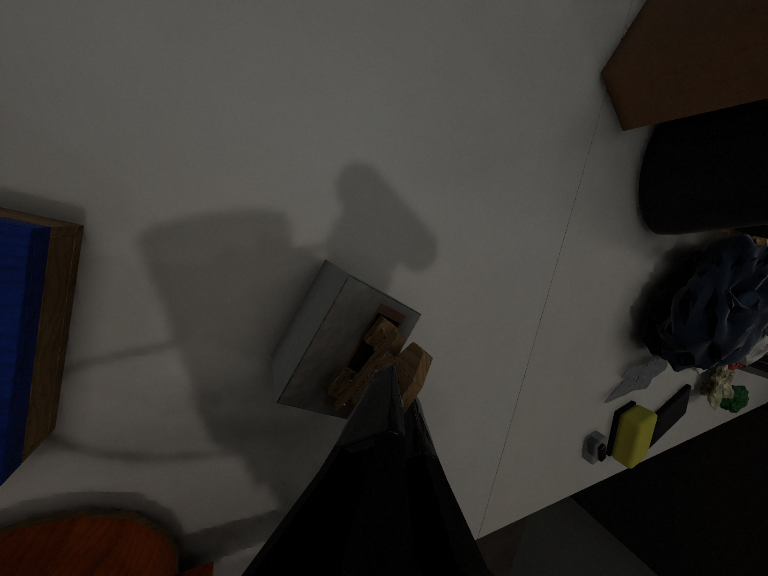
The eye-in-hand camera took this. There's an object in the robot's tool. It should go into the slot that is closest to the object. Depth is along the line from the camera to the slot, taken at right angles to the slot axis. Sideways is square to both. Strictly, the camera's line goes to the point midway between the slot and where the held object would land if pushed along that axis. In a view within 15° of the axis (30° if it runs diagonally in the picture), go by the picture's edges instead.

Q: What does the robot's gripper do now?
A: Tilt the object's rear end 2° right, pivoting on its leading end. Roll it 9° counterclockwise, as seen from its rear end. Move the object 6.3 mm away from the camera. Then slide it straight in.

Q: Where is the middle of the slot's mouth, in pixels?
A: (365, 359)

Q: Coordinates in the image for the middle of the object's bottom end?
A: (360, 355)

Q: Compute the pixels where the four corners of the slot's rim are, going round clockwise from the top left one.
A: (378, 312), (399, 323), (354, 403), (330, 396)

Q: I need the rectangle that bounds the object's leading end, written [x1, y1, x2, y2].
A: [322, 314, 395, 395]

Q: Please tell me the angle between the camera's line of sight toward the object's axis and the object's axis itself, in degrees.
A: 35°

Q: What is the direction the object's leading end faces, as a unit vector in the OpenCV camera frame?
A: [-0.39, -0.26, 0.88]

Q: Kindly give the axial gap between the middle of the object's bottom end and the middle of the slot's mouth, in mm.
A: 3.4 mm

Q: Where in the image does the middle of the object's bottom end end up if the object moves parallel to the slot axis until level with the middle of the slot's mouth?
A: (357, 352)

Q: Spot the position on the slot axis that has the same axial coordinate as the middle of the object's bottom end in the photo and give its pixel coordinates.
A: (368, 362)

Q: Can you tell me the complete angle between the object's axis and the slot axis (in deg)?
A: 2°
